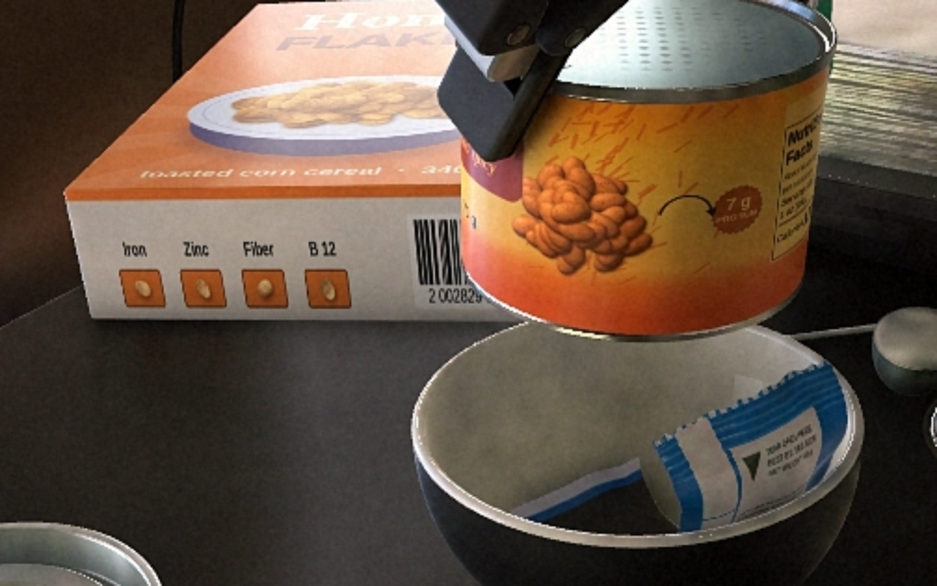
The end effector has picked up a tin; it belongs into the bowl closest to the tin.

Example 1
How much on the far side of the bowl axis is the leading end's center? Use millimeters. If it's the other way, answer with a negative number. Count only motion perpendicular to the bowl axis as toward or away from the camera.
0.5

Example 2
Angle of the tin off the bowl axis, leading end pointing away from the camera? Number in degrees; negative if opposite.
1.1

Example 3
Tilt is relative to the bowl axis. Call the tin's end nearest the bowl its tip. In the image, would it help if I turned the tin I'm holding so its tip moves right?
Yes

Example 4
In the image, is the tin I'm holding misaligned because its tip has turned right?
No

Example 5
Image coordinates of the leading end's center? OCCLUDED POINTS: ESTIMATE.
(630, 258)

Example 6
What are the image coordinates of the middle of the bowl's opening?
(632, 407)

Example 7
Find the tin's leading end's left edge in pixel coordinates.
(461, 253)

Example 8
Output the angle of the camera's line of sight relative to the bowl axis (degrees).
58.6°

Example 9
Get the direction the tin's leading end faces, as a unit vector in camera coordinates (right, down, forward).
[0.02, 0.88, 0.48]

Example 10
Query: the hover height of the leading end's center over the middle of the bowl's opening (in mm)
42.6 mm

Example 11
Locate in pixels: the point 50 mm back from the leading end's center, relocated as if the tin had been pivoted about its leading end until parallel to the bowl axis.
(626, 64)

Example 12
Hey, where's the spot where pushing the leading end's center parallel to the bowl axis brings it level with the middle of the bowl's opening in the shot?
(633, 405)
